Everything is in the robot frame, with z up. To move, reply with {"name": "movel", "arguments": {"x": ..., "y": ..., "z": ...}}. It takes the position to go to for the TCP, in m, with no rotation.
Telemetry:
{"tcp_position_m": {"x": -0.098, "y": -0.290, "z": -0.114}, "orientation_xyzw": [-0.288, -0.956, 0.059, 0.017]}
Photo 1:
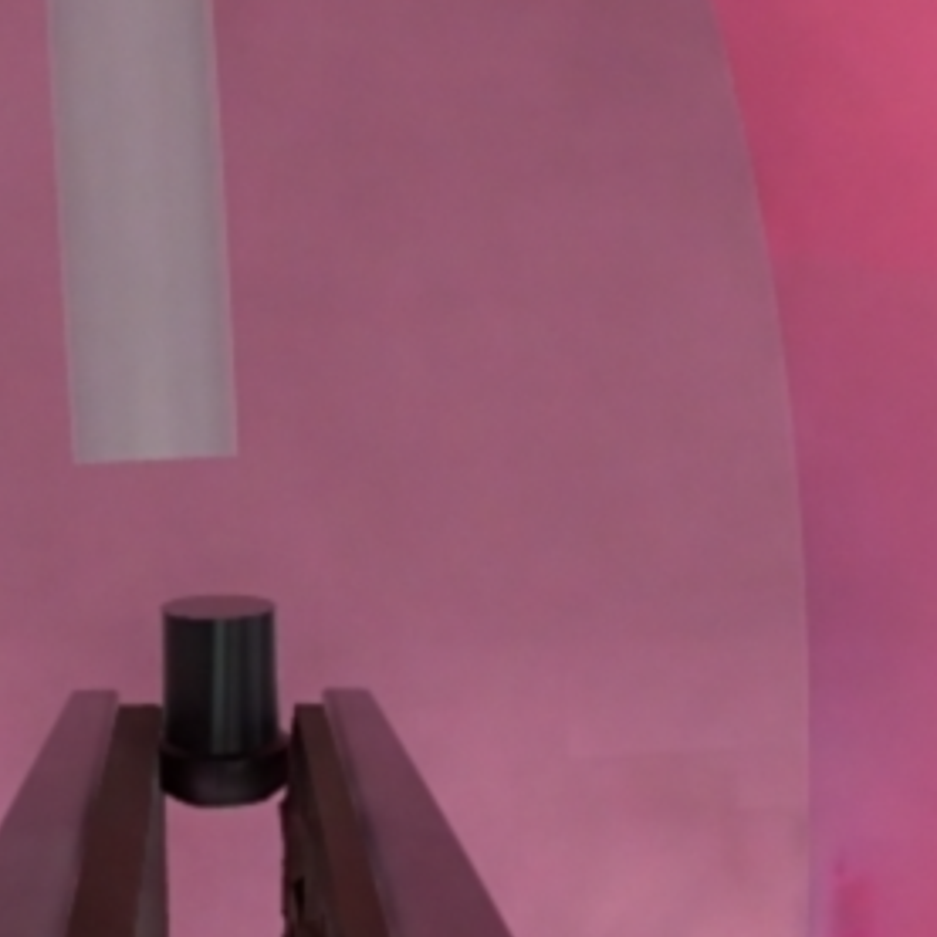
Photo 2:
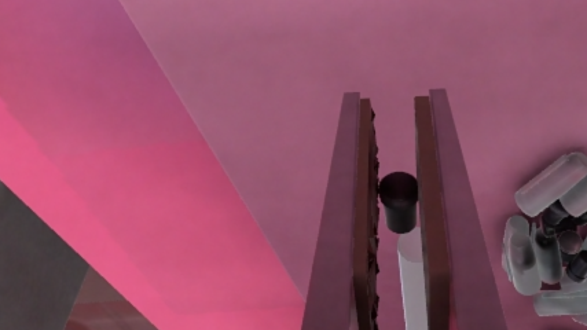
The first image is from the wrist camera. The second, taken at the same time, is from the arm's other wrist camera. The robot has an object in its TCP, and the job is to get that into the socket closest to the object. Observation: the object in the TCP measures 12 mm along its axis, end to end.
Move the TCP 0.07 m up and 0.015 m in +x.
{"name": "movel", "arguments": {"x": -0.083, "y": -0.290, "z": -0.044}}
